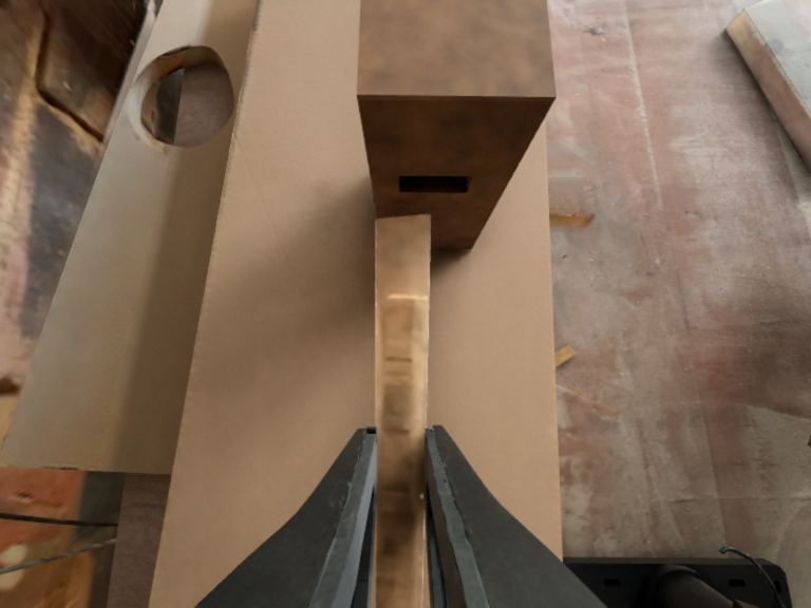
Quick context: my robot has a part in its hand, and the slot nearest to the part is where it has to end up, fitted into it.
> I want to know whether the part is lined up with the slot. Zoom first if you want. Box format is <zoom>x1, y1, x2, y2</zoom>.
<zoom>260, 160, 530, 430</zoom>
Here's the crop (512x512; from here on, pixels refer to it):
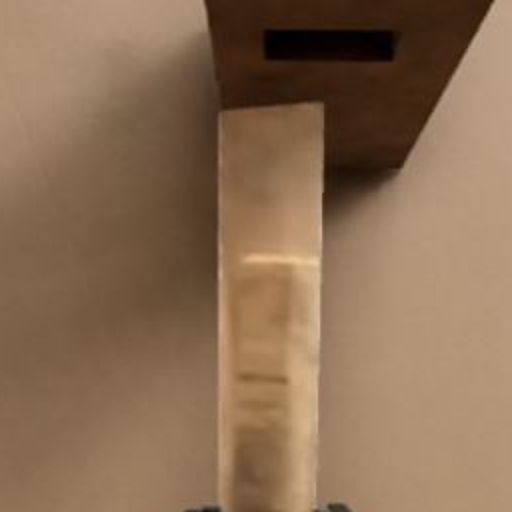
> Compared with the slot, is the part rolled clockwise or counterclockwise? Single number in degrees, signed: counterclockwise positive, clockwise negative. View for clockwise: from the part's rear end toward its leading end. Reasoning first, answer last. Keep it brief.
Across its leading end, its midline runs from (222,105) to (323,105)
Matched to the slot, that would run from (222,105) to (323,105)
So it's rolled about 0°
So: 0
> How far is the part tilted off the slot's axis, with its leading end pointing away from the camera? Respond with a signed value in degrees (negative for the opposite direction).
-6
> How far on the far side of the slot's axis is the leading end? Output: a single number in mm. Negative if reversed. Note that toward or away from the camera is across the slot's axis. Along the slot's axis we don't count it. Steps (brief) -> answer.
Leading end at (273,105), slot at (330,46)
Gap along the axis ≈ 9.4 mm
Pushed straight in, it lands at (273,51)
Its miss has a component of 4.0 px farther from the camera
Scale that way ≈ 3.43 px/mm
Offset = 4.0 / 3.43 = 1.2 mm
So: 1.2
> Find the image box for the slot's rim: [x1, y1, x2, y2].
[262, 29, 403, 61]
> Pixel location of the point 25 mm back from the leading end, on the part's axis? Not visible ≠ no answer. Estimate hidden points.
(274,262)
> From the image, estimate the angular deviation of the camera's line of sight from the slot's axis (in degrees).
59
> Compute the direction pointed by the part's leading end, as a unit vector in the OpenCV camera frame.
[-0.01, -1.00, 0.10]
